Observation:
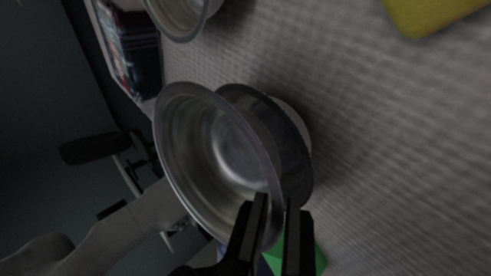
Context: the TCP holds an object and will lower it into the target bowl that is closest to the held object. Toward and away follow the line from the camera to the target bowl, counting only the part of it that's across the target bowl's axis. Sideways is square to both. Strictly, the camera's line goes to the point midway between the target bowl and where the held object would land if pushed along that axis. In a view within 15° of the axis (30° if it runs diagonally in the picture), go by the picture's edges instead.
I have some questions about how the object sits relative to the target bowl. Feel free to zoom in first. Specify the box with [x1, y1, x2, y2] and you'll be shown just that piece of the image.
[100, 0, 360, 260]
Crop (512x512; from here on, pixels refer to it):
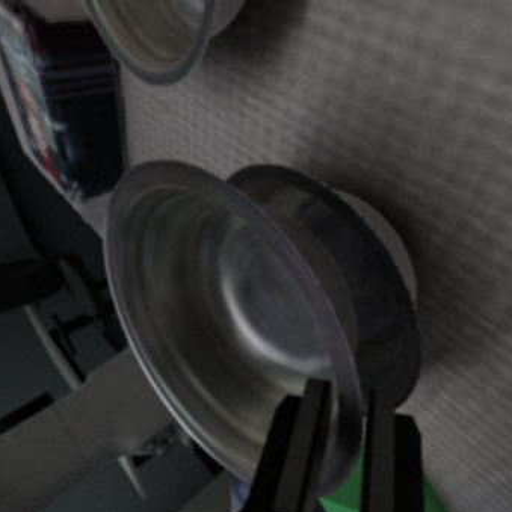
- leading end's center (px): (280, 295)
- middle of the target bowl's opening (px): (294, 300)
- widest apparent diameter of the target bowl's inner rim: 251 px
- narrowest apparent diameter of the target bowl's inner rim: 143 px
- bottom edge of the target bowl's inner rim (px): (364, 403)
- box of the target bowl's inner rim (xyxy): [219, 181, 404, 403]
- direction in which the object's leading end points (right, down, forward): [0.63, -0.36, 0.69]
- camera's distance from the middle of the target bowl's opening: 18.8 cm
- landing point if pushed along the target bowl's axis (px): (297, 284)
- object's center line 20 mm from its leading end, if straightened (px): (247, 317)
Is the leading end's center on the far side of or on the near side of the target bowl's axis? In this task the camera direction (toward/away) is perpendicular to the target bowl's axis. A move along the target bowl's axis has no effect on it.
near side
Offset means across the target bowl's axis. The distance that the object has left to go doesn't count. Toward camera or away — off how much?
9.6 mm toward the camera.
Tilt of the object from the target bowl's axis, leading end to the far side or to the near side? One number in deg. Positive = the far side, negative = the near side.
8.8
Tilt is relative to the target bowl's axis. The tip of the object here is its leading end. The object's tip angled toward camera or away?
away
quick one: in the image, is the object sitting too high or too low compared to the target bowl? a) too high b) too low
a
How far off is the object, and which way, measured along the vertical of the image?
5.4 mm toward the top
